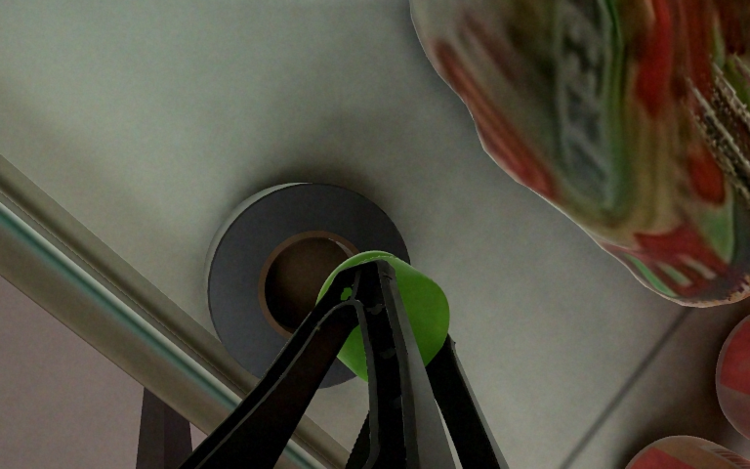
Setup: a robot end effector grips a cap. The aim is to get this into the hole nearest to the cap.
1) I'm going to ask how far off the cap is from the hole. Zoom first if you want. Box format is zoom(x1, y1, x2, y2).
zoom(230, 160, 490, 420)
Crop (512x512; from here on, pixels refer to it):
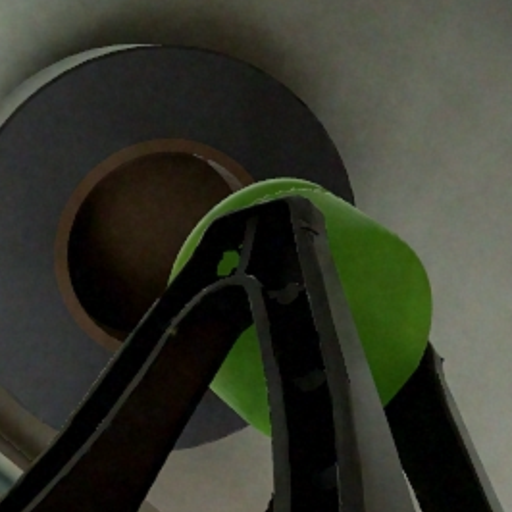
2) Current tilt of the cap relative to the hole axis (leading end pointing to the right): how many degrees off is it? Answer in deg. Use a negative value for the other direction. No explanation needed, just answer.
-14
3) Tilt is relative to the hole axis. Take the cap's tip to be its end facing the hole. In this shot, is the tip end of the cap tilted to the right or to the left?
It's tilted to the left.
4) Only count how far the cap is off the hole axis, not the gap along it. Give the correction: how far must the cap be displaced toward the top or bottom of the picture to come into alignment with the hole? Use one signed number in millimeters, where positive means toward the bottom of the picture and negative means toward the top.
+2 mm
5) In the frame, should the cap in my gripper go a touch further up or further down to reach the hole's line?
down
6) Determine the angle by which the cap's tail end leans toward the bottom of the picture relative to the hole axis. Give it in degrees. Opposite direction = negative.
14
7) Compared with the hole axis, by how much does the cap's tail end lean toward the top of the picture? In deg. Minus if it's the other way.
-14
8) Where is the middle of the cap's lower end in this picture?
(263, 282)
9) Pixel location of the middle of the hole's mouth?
(168, 251)
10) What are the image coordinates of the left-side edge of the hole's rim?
(67, 257)
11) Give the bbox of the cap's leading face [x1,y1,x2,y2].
[163, 176, 354, 382]
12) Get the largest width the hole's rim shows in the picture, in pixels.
203
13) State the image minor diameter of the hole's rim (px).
192
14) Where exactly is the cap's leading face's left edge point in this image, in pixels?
(163, 301)
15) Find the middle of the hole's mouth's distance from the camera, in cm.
19.7 cm
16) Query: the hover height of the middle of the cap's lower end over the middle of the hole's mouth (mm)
36
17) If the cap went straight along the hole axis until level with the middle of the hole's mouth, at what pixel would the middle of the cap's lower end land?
(195, 240)
